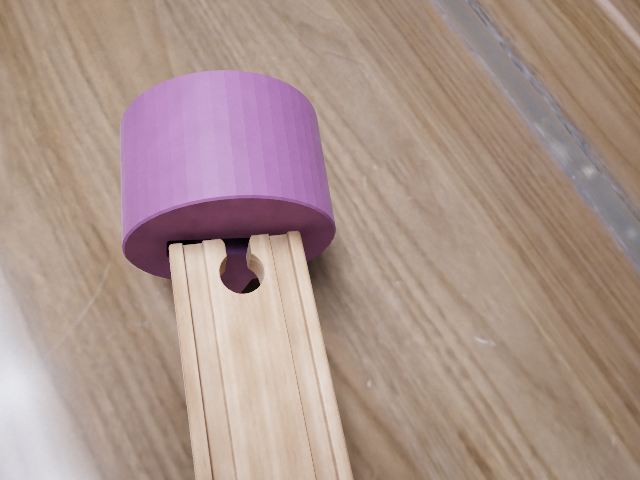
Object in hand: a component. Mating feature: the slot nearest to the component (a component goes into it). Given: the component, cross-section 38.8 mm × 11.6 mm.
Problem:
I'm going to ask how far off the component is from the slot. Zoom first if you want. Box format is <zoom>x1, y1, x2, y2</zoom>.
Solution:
<zoom>30, 100, 410, 480</zoom>
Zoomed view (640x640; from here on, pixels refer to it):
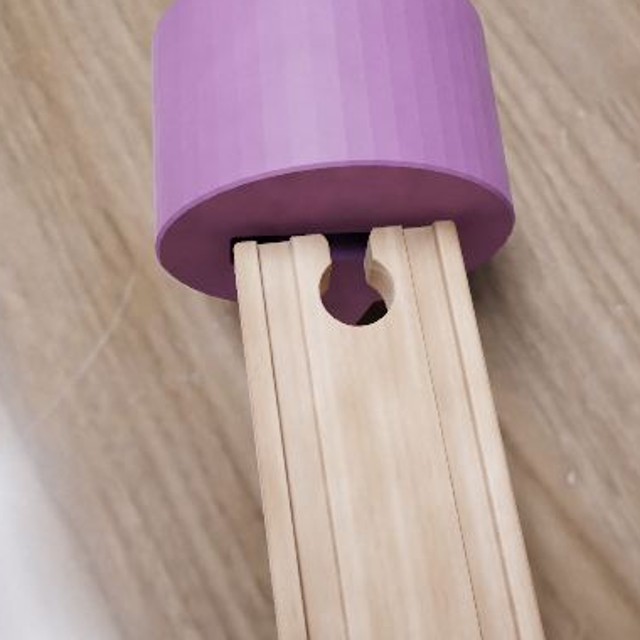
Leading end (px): [344, 243]
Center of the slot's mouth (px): [340, 246]
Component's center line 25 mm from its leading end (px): [367, 375]
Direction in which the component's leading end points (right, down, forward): [-0.21, -0.89, 0.40]
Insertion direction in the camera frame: [-0.14, -0.91, 0.38]
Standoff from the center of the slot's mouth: 1.6 mm
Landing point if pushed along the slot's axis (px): [344, 235]
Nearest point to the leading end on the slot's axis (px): [341, 254]
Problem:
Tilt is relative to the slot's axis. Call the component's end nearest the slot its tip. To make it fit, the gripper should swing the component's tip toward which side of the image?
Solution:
Right
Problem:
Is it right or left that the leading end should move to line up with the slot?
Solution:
Left
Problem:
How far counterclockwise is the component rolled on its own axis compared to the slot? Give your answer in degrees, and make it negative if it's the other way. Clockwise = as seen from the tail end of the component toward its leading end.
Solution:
2.0
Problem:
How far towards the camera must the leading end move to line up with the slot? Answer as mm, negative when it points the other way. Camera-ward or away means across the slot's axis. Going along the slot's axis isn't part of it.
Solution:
-5.2
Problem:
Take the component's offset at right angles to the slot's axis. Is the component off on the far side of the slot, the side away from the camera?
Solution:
No
